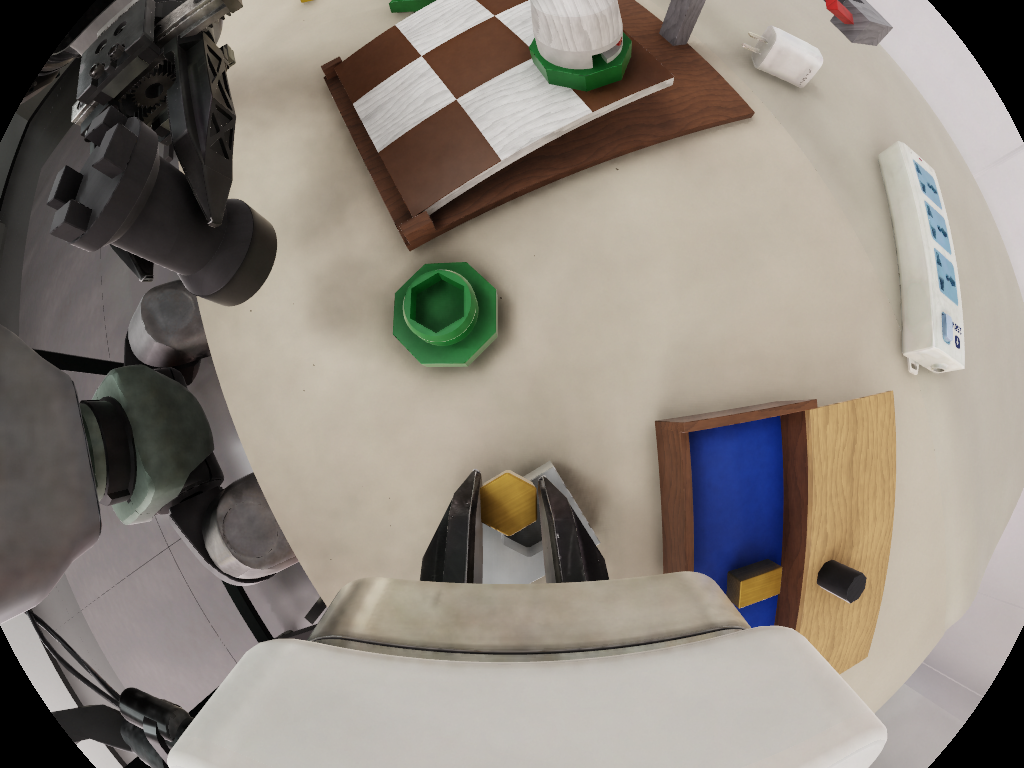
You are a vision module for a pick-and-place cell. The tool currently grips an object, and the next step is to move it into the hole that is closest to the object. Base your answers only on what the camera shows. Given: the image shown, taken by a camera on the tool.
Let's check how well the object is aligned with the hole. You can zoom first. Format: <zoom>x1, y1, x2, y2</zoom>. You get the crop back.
<zoom>430, 370, 640, 580</zoom>
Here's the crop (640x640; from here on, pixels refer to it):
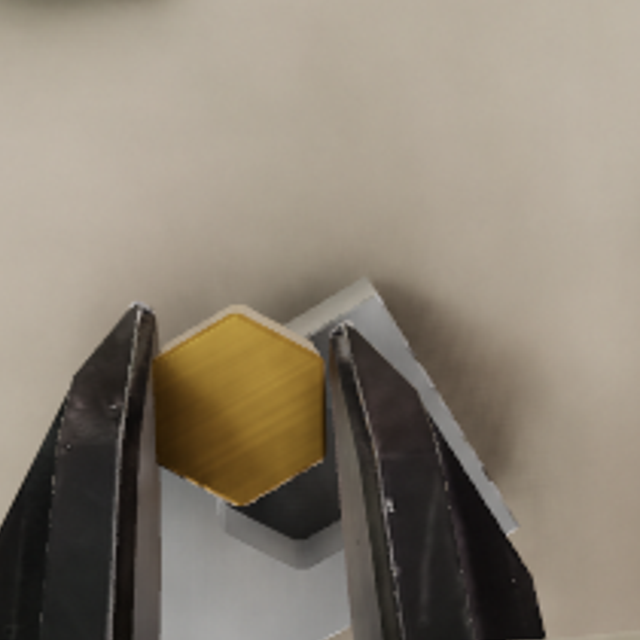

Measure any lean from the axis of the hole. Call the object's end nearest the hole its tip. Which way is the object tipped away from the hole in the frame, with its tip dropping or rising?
dropping

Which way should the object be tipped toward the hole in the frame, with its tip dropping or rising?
rising

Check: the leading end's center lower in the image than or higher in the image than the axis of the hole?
higher

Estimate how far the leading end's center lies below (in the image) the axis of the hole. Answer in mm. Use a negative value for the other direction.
-14

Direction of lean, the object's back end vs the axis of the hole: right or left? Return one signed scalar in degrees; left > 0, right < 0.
-0.7
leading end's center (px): (239, 389)
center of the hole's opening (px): (300, 484)
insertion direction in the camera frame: [0.01, 0.07, 1.00]
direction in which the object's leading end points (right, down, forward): [0.00, 0.17, 0.99]
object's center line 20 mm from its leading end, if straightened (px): (235, 428)
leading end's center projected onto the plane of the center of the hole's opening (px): (239, 384)
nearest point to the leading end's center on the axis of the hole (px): (301, 491)
